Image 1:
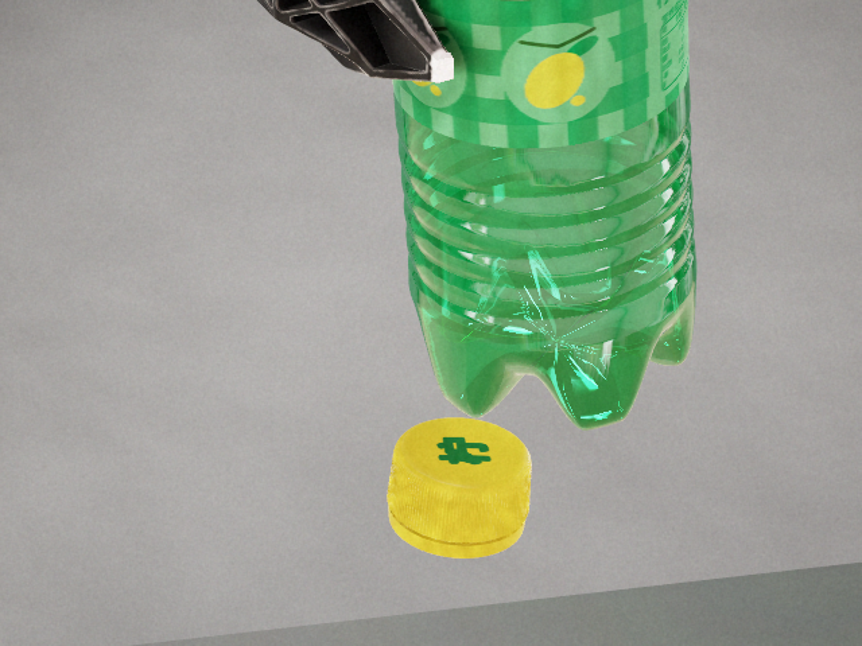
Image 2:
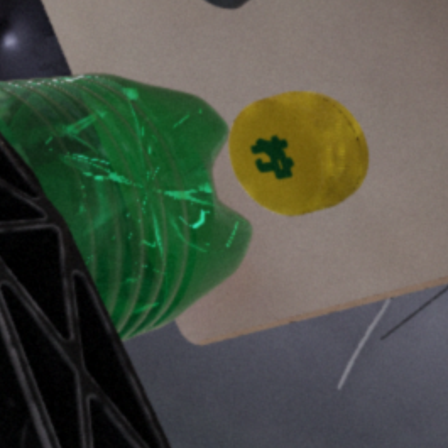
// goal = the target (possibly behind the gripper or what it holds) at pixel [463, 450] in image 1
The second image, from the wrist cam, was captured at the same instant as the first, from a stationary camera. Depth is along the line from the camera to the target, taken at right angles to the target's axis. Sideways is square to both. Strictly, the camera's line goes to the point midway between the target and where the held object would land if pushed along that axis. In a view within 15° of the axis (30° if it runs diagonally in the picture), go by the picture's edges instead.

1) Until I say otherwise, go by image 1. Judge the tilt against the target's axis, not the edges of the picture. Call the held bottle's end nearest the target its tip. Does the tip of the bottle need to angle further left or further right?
Further left
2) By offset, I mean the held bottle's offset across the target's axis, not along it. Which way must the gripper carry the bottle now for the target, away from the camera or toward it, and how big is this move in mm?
Toward the camera, 3.3 mm.
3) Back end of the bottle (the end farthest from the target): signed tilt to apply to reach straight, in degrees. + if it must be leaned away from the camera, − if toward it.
3°
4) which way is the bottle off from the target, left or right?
right
